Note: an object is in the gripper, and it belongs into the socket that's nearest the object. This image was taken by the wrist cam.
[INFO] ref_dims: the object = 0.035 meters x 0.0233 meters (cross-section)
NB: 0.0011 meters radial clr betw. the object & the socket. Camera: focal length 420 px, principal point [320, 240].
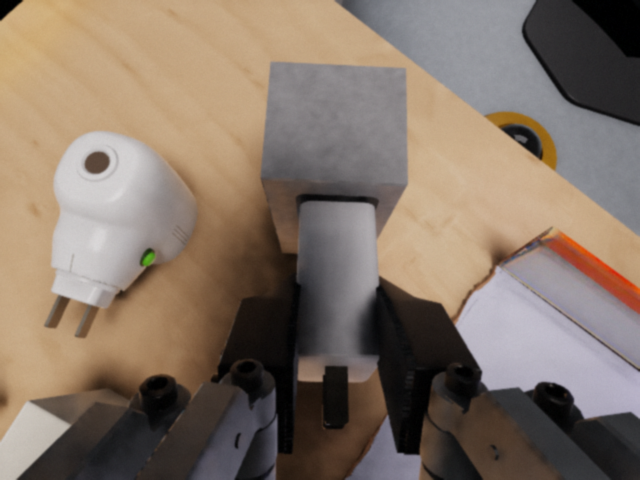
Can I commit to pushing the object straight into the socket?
No. Swing the object's tail end 13.0° farther from the camera, pivoting on its leading end. Move the object 1.0 mm closer to the camera. Then slide it straight in.
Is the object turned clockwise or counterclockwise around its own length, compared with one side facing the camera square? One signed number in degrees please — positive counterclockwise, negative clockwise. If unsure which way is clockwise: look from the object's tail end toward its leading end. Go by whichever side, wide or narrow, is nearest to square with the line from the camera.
-4.3
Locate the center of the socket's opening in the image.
[334, 215]
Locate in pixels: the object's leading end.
[334, 228]
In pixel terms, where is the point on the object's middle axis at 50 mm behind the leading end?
[334, 381]
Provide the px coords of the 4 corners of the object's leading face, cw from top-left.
[299, 197], [376, 200], [361, 252], [299, 250]
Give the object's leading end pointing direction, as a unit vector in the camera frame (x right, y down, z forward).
[0.01, -0.88, 0.48]
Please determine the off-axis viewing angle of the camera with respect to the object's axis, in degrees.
59.7°
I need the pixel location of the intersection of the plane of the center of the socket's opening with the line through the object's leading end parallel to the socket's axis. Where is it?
[334, 216]
